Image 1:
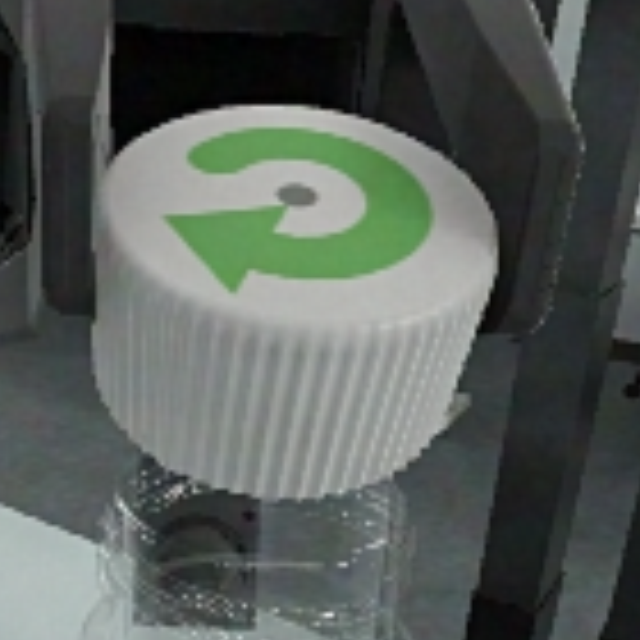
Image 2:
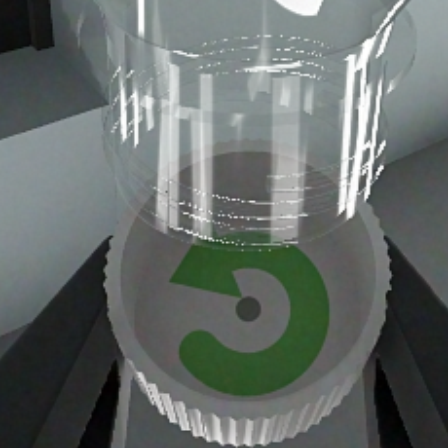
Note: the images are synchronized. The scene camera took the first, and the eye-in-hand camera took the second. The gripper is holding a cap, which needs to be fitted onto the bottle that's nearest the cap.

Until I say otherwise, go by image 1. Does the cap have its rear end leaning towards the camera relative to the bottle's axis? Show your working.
If it were straight, the cap would be seen about 72° from end-on
It's seen about 47° from end-on
Its rear end leans 72 - 47 = 25° towards the camera, so its leading end points away from the camera
Answer: Yes
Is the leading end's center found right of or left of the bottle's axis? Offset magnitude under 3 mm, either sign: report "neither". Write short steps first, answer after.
Leading end at (270, 359), bottle at (257, 489)
Gap along the axis ≈ 11.4 mm
Pushed straight on, it lands at (262, 474)
Its miss has a component of 3.1 px right
Scale that way ≈ 10.83 px/mm
Offset = 3.1 / 10.83 = 0.3 mm
Answer: neither
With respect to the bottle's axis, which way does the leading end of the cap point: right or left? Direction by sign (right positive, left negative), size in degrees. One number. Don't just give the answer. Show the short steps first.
Leading end at (270, 359)
10 mm back along its center line: (284, 270)
If it were straight, that would be at (278, 248)
The difference has a component of 7.8 px right
At about 12.05 px/mm, that's 7.8 / 12.05 = 0.6 mm
Its rear end leans asin(0.6 / 10) = 3° that way, so its leading end points left
Answer: -3
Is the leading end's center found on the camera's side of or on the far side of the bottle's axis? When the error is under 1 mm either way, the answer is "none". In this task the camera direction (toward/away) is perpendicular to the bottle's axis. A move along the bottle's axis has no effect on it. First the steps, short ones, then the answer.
Leading end at (270, 359), bottle at (257, 489)
Gap along the axis ≈ 11.4 mm
Pushed straight on, it lands at (262, 474)
Its miss has a component of 15.1 px away from the camera
Scale that way ≈ 4.69 px/mm
Offset = 15.1 / 4.69 = 3.2 mm
Answer: Far side
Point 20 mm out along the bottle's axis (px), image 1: (273, 271)
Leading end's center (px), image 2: (249, 265)
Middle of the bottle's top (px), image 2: (245, 164)
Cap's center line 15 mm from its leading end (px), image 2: (248, 308)
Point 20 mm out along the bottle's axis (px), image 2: (241, 300)
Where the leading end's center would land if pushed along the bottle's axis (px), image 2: (251, 183)
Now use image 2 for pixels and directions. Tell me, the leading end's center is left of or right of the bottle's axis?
Right
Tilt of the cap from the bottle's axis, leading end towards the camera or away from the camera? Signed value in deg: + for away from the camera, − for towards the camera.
-25
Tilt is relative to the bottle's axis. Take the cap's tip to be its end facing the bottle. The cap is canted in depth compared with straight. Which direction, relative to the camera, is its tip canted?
Toward the camera
